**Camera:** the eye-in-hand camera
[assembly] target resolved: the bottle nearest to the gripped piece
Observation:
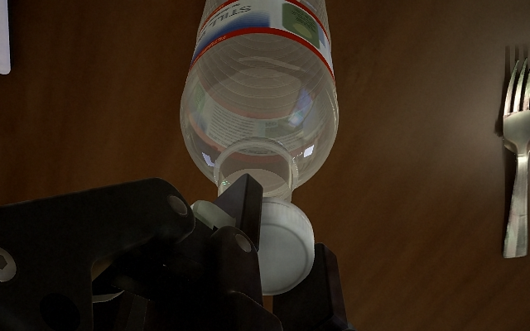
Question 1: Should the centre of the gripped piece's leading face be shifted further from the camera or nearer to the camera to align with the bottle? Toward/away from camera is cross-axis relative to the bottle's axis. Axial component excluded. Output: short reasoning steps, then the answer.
Leading end at (267, 237), bottle at (254, 196)
Gap along the axis ≈ 16.8 mm
Pushed straight on, it lands at (268, 200)
Its miss has a component of 3.3 px further from the camera
Scale that way ≈ 2.22 px/mm
Offset = 3.3 / 2.22 = 1.5 mm
Final answer: Nearer
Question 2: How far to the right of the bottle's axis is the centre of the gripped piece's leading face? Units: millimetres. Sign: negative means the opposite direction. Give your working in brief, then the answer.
Leading end at (267, 237), bottle at (254, 196)
Gap along the axis ≈ 16.8 mm
Pushed straight on, it lands at (268, 200)
Its miss has a component of 13.7 px to the right
Scale that way ≈ 3.01 px/mm
Offset = 13.7 / 3.01 = 4.6 mm
Final answer: 4.6
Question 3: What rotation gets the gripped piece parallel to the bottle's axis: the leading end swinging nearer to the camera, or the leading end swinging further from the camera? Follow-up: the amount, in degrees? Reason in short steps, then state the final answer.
Leading end at (267, 237)
10 mm back along its center line: (266, 255)
If it were straight, that would be at (266, 262)
The difference has a component of 5.8 px nearer to the camera
At about 2.28 px/mm, that's 5.8 / 2.28 = 2.5 mm
Its tail end leans asin(2.5 / 10) = 14° that way, so its leading end points further from the camera
Final answer: Nearer, 14°
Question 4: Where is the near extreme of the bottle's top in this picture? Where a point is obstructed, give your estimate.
(255, 167)
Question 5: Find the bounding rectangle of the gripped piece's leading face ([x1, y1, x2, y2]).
[220, 196, 313, 276]
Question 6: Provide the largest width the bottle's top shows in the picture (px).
74 px
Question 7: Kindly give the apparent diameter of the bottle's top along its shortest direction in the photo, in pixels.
55 px
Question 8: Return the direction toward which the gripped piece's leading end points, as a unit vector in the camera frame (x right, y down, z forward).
[0.02, -0.41, 0.91]
